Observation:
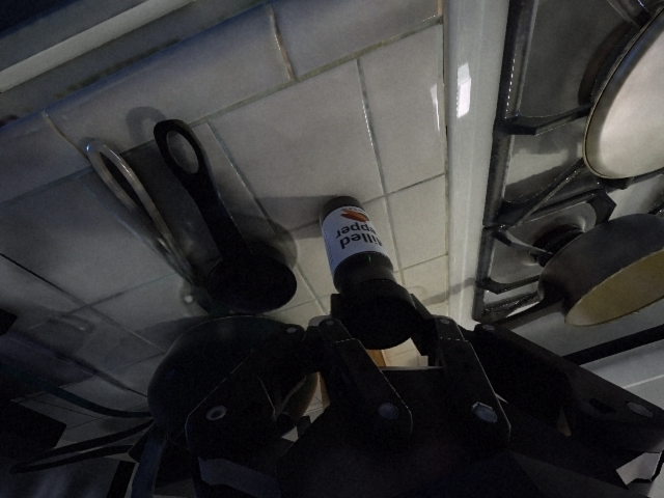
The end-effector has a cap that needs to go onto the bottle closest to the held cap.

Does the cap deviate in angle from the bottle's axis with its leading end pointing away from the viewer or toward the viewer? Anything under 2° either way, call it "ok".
away

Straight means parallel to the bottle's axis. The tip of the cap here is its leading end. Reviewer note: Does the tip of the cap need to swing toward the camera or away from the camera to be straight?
The tip needs to swing 11° toward the camera.

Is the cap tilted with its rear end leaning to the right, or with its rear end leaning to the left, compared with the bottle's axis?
left

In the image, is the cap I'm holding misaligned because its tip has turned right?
Yes

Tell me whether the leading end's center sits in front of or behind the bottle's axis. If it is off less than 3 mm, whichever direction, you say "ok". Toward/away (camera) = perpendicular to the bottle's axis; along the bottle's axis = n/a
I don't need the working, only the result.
in front

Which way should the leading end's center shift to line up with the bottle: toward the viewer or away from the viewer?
away

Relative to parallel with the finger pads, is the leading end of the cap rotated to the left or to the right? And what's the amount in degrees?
0°

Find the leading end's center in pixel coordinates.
(375, 308)

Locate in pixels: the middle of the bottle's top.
(371, 299)

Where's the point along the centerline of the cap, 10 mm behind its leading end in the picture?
(378, 320)

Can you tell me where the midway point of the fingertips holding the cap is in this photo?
(370, 306)

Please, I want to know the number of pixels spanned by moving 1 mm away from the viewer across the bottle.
0.9

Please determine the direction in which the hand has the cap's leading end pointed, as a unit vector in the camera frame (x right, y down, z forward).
[-0.01, -0.52, 0.85]

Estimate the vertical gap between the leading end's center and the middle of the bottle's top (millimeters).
10.7

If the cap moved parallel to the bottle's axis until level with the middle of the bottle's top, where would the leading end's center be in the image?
(371, 294)

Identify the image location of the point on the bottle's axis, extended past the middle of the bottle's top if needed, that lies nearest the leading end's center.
(376, 312)

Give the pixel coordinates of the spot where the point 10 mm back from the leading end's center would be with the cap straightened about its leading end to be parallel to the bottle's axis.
(381, 322)
